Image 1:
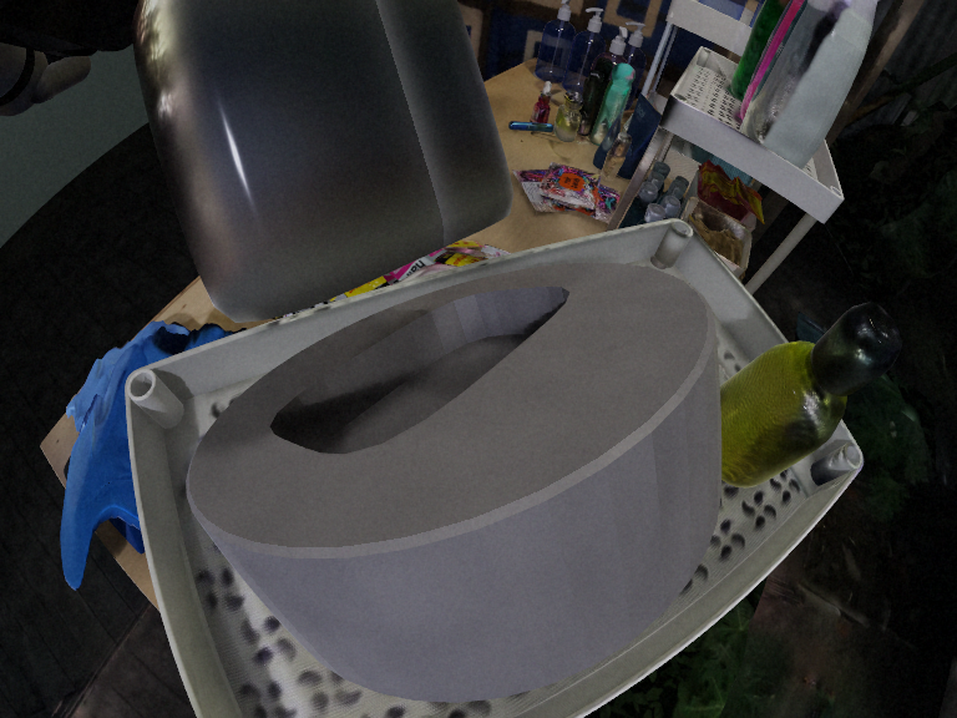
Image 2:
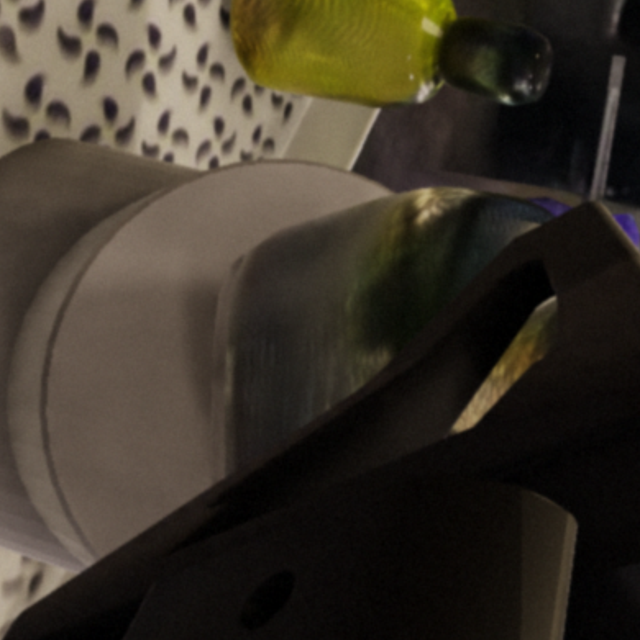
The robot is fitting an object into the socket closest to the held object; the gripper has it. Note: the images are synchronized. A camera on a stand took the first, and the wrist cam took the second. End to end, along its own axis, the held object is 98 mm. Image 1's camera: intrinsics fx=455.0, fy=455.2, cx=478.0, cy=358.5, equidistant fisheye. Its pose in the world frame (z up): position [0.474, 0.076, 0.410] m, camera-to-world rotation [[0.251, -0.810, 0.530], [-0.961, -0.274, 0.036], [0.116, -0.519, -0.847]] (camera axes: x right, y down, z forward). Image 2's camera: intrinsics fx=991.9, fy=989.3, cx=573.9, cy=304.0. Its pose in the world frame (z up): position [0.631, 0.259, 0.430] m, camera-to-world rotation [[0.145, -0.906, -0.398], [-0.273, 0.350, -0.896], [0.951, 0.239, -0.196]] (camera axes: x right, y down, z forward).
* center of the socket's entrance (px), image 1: (428, 349)
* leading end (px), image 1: (379, 262)
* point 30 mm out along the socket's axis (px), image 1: (375, 197)
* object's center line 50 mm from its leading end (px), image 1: (305, 27)
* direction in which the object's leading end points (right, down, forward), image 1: [0.28, 0.89, 0.37]
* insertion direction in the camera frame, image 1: [0.29, 0.88, 0.37]
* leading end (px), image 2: (313, 391)
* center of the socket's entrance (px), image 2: (304, 393)
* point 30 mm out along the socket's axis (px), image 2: (369, 396)
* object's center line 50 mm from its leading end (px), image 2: (448, 394)
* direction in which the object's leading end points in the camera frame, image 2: [-0.63, 0.06, 0.77]
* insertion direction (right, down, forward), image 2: [-0.63, 0.05, 0.78]
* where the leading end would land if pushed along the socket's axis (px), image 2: (277, 390)
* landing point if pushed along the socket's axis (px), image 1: (410, 347)
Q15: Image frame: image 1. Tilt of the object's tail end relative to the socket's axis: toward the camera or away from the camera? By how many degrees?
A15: 0°
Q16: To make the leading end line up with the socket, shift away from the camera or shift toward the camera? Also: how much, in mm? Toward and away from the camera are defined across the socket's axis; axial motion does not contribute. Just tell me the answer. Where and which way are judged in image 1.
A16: toward, 5 mm
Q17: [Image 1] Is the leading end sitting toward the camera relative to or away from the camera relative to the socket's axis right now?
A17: away
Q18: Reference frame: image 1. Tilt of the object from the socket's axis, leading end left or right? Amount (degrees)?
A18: left, 1°
